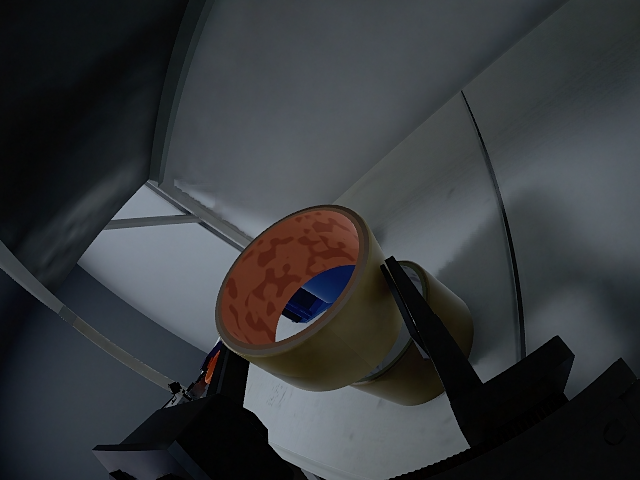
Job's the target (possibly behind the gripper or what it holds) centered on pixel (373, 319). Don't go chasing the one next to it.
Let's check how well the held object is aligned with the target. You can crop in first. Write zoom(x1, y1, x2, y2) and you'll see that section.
zoom(210, 180, 510, 480)
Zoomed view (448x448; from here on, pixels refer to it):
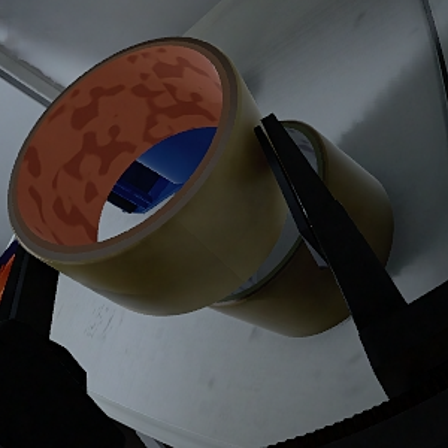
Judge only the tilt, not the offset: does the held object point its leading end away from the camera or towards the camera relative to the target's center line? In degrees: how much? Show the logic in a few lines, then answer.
If it were straight, the held object would be seen about 65° from end-on
It's seen about 42° from end-on
Its back end leans 65 - 42 = 23° towards the camera, so its leading end points away from the camera
=> Away, 23°
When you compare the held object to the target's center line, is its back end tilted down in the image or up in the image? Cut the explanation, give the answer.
Up
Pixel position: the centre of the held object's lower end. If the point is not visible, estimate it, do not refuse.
(179, 206)
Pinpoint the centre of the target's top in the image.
(243, 208)
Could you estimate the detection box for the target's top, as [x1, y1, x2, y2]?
[178, 118, 326, 307]
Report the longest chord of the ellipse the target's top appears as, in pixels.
210 px
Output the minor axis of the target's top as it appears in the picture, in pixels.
117 px
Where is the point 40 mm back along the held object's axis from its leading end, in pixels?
(120, 145)
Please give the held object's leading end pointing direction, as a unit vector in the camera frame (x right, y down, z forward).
[0.49, 0.66, 0.57]
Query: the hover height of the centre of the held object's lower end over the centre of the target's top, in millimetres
25.0 mm
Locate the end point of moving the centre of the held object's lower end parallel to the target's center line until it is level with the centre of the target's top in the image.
(227, 233)
